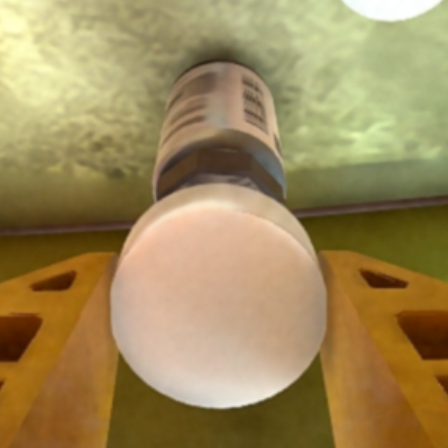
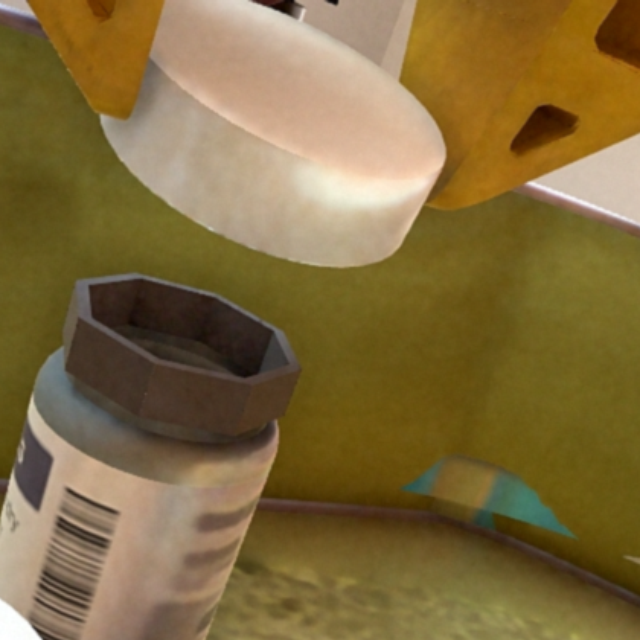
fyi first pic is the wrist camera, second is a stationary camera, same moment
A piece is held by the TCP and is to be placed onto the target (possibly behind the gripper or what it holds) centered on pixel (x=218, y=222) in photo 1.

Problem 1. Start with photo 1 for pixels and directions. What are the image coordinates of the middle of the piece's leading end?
(217, 276)
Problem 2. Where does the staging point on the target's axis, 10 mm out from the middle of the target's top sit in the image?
(218, 256)
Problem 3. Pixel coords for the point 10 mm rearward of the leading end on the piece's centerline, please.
(218, 311)
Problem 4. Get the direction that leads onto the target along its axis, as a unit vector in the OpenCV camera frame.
[0.03, -0.43, 0.90]
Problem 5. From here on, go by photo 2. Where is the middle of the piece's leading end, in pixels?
(259, 169)
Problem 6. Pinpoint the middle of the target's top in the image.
(190, 325)
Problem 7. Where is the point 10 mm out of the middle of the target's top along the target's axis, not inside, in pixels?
(215, 245)
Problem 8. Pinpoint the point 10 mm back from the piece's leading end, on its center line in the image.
(296, 81)
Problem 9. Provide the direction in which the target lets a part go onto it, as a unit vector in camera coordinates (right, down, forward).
[-0.36, 0.84, 0.40]
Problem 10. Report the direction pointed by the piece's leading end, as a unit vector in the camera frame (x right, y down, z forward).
[-0.43, 0.69, 0.58]
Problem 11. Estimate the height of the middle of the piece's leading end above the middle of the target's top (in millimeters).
20.8
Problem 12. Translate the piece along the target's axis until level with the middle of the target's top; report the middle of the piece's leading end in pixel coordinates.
(200, 346)
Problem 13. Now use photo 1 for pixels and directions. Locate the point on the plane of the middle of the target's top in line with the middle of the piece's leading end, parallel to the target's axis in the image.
(218, 199)
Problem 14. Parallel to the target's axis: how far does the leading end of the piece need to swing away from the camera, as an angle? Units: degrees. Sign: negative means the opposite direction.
-14
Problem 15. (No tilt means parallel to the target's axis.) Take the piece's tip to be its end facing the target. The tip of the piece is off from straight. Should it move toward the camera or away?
toward
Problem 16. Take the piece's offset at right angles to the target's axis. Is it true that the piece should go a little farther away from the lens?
Yes
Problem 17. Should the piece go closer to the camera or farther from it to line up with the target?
Farther
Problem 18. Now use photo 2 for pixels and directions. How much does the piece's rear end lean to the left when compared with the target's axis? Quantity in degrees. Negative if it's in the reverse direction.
-4
